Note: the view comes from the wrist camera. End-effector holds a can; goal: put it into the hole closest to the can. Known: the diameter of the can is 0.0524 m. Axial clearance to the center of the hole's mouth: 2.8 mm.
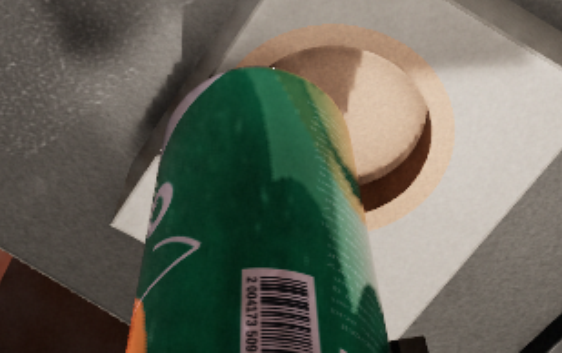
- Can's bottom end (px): (256, 138)
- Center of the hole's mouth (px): (332, 134)
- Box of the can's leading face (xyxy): [175, 63, 338, 208]
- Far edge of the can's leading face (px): (253, 208)
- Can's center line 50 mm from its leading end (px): (257, 243)
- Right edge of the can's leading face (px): (338, 140)
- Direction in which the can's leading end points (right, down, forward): [-0.03, -0.35, 0.93]
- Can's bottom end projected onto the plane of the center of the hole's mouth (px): (257, 133)
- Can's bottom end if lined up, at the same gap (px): (332, 139)
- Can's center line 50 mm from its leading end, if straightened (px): (242, 246)

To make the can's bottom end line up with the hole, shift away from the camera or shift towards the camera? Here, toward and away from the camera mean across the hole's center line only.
Towards

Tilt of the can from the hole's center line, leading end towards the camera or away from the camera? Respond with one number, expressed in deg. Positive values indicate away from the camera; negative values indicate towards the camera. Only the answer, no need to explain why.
+1

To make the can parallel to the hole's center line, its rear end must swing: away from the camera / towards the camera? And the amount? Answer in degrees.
Away, 1°

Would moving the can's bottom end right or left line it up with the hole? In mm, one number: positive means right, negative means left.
+22

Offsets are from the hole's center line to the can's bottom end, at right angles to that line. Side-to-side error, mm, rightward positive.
-22 mm
